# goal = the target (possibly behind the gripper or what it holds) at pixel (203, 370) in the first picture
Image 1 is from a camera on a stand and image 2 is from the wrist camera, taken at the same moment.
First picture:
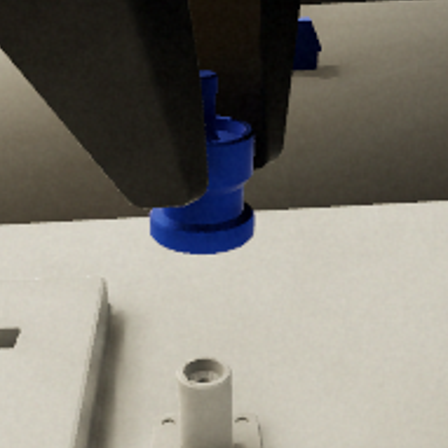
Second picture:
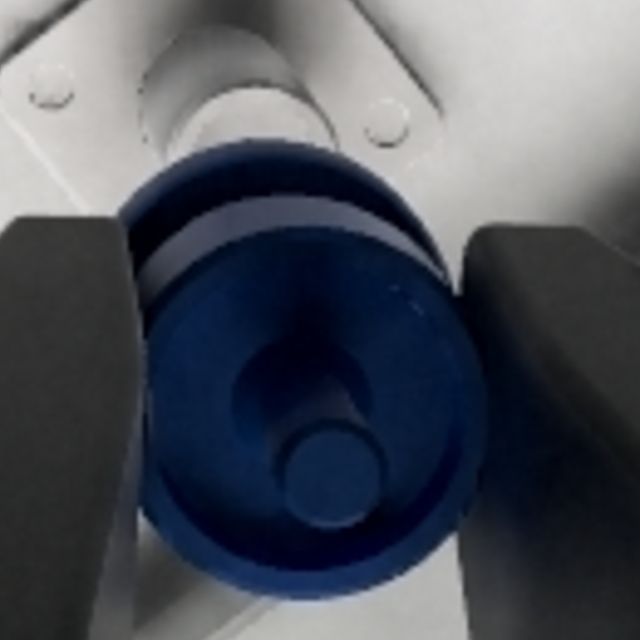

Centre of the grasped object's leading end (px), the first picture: [201, 233]
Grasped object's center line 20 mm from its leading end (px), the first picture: [202, 90]
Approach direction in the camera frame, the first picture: [0.09, 0.88, 0.47]
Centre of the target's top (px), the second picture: [254, 168]
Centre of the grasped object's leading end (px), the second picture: [263, 317]
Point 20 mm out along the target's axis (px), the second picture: [315, 275]
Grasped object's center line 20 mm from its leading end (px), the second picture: [324, 457]
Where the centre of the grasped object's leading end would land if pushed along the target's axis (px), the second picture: [205, 194]
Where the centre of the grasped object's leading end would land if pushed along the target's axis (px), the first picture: [206, 360]
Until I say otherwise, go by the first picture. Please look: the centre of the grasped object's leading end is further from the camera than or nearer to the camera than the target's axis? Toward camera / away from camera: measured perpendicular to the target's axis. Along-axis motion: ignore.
Further
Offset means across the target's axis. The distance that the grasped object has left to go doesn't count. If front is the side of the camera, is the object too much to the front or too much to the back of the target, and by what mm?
Too much to the back, 2.6 mm.
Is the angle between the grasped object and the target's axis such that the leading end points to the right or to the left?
Left
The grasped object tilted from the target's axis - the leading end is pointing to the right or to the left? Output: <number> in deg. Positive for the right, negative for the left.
-2
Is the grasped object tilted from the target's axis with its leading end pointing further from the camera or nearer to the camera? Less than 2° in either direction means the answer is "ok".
ok
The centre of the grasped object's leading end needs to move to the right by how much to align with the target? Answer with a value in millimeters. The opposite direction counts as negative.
-0.4
